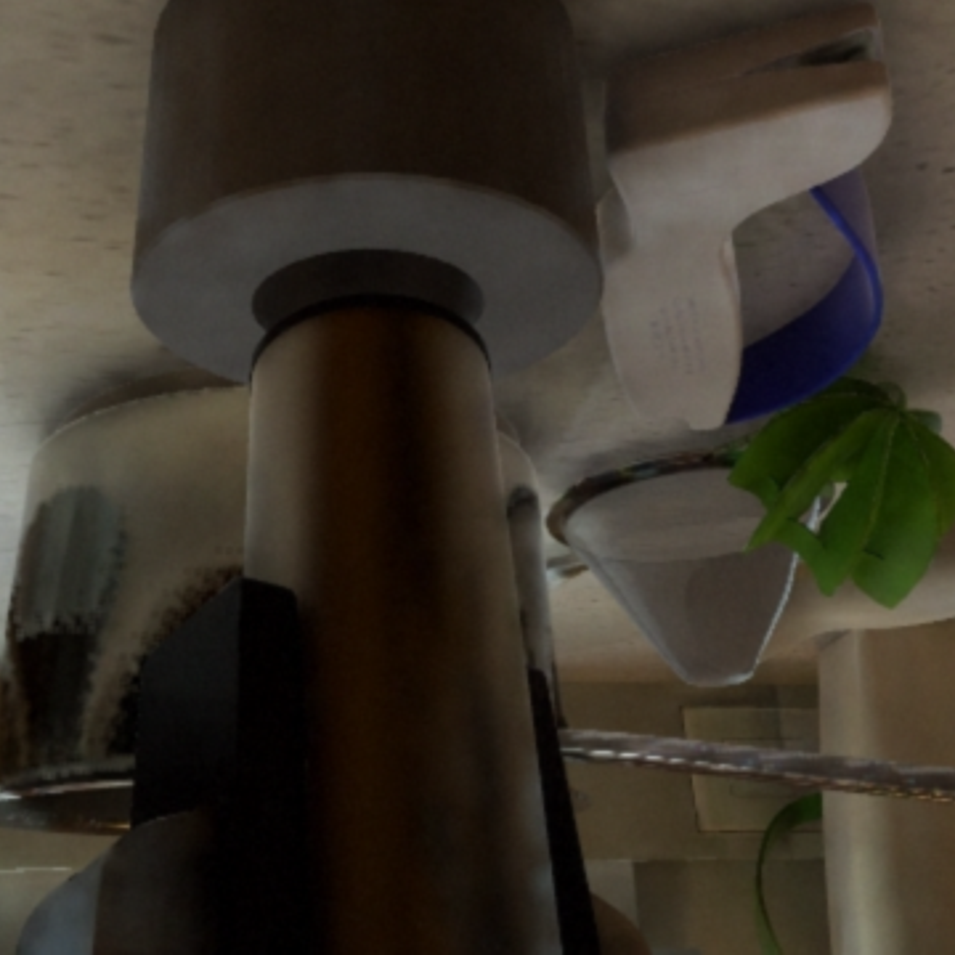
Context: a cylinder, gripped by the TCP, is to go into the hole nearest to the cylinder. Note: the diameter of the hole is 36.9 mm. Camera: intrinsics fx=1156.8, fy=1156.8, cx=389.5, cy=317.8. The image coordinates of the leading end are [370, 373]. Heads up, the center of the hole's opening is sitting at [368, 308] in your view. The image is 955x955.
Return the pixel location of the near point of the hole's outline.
[367, 248]
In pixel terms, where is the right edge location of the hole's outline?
[485, 307]
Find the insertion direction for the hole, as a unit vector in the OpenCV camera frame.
[-0.02, -0.89, 0.46]
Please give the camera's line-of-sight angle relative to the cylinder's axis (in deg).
52
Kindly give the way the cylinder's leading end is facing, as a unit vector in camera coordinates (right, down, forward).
[-0.04, -0.76, 0.65]
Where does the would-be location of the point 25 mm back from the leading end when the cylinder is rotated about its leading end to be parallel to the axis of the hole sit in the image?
[373, 554]
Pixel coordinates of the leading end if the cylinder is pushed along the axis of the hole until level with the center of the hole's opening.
[368, 251]
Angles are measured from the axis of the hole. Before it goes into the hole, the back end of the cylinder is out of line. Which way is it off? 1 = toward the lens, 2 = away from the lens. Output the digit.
1
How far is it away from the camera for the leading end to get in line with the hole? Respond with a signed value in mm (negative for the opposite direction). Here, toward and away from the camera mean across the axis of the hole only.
+17.6
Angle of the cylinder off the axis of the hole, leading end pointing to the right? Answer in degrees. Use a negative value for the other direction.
-1
